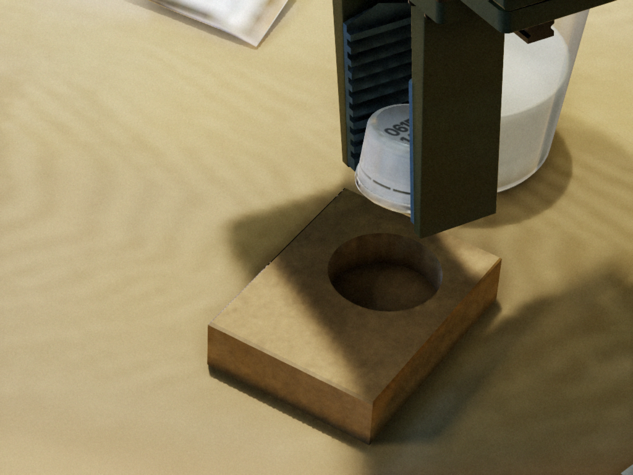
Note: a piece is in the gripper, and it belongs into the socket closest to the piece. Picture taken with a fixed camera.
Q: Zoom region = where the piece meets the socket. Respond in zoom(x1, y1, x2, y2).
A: zoom(240, 50, 550, 360)
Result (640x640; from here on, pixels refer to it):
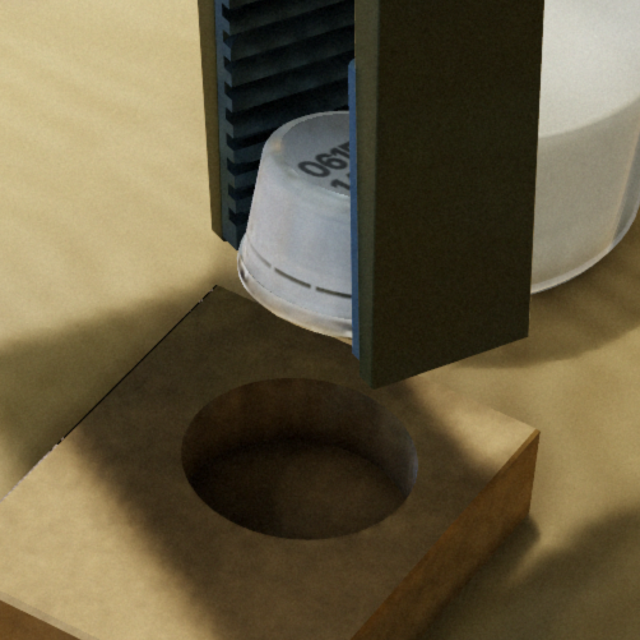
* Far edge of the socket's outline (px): (307, 378)
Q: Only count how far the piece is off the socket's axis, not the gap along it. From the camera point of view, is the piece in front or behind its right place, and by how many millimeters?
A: Behind, 3.0 mm
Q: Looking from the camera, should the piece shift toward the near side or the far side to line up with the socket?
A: Near side
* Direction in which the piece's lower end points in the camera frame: [-0.11, 0.86, 0.50]
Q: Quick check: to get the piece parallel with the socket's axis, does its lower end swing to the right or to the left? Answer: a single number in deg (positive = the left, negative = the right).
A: -3.0
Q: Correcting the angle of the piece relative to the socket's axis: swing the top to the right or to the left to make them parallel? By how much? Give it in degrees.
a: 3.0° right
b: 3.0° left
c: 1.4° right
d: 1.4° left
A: b
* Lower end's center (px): (353, 285)
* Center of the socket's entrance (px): (299, 457)
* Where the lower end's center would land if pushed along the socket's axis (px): (338, 446)
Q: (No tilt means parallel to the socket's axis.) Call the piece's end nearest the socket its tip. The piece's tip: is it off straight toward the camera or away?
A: Toward, by 11.9°.
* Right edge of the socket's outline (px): (417, 468)
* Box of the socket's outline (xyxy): [181, 378, 417, 539]
